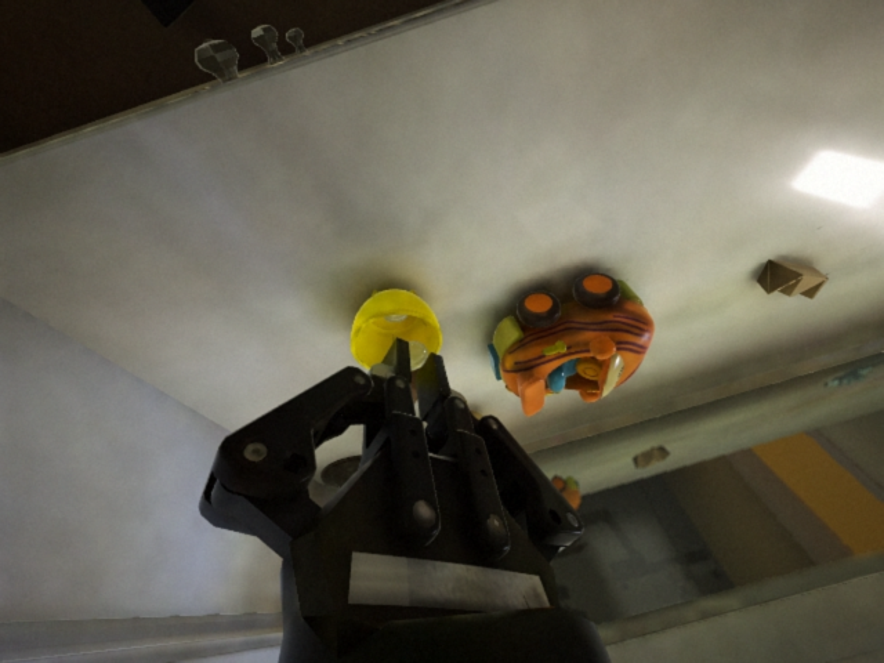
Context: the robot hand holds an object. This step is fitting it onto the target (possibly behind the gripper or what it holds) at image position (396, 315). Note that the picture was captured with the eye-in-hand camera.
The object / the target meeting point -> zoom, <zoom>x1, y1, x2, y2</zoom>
<zoom>360, 260, 500, 400</zoom>
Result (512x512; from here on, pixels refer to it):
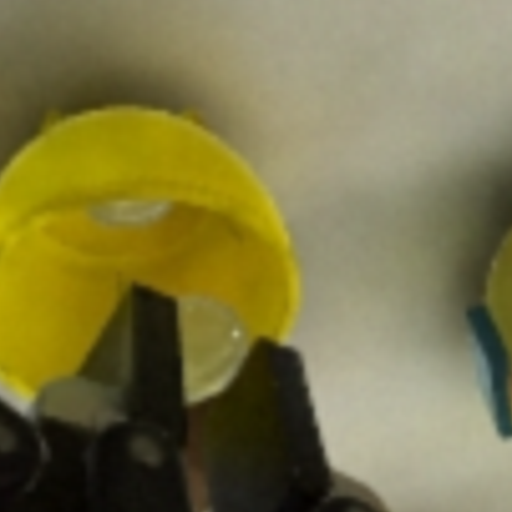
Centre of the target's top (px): (130, 202)
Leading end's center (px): (187, 341)
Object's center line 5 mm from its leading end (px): (189, 358)
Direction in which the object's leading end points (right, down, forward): [-0.16, -0.50, 0.85]
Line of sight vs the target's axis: 42 degrees
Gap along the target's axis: 36.2 mm
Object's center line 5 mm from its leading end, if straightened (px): (190, 364)
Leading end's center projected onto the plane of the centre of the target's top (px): (163, 198)
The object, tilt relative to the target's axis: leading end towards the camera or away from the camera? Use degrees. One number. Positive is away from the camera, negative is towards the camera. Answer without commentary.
+15
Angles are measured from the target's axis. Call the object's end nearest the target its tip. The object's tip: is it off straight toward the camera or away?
Away, by 15°.
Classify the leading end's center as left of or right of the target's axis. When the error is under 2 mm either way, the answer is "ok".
Right
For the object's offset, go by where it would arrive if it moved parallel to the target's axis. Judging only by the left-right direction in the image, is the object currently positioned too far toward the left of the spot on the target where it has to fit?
No
